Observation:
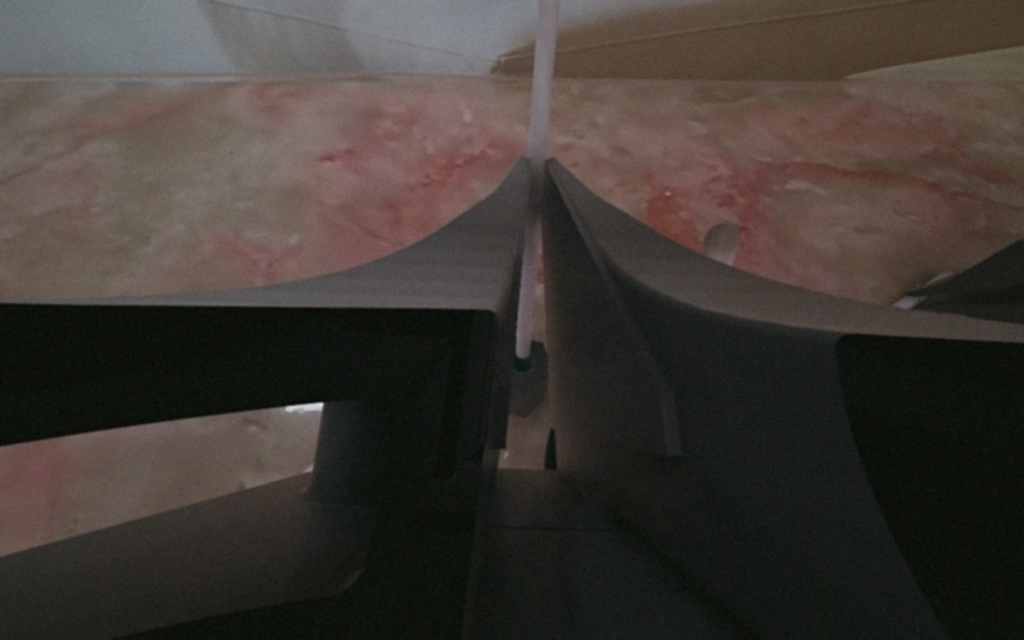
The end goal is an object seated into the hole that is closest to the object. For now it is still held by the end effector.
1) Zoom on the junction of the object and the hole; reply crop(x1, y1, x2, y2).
crop(480, 320, 580, 420)
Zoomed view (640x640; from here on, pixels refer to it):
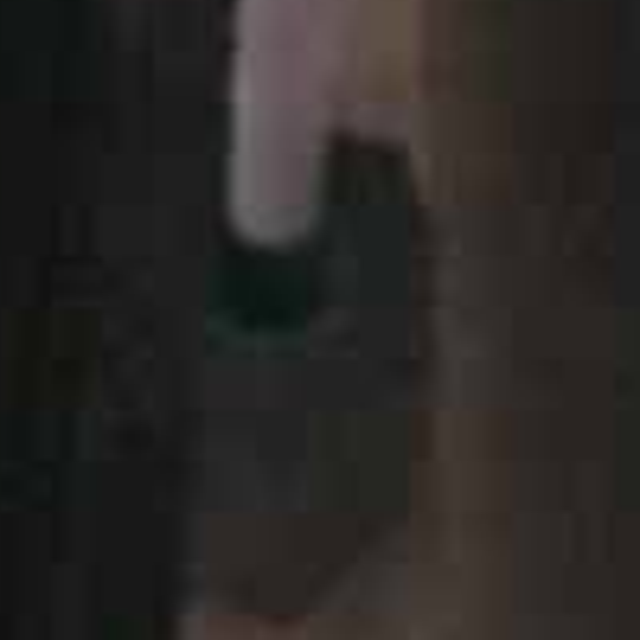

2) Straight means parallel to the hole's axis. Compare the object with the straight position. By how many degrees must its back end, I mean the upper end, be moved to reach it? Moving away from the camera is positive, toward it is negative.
-10°

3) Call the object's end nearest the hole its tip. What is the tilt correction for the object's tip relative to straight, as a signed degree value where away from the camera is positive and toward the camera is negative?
+10°

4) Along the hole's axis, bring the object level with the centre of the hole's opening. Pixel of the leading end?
(270, 245)

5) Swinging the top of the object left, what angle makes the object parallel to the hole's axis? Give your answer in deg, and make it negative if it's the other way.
-2

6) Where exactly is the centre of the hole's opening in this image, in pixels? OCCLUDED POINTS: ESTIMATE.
(271, 267)

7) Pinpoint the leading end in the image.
(272, 227)

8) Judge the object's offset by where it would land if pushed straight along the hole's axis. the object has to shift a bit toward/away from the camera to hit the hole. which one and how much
toward, 1.8 mm

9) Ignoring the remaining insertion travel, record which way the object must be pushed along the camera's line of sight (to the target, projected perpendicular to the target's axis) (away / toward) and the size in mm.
Toward, 1.8 mm

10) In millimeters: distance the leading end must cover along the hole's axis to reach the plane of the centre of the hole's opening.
3.1 mm

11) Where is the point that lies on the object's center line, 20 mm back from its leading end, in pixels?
(285, 54)

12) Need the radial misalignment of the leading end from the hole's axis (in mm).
1.8 mm

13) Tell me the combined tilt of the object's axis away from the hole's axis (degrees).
10°
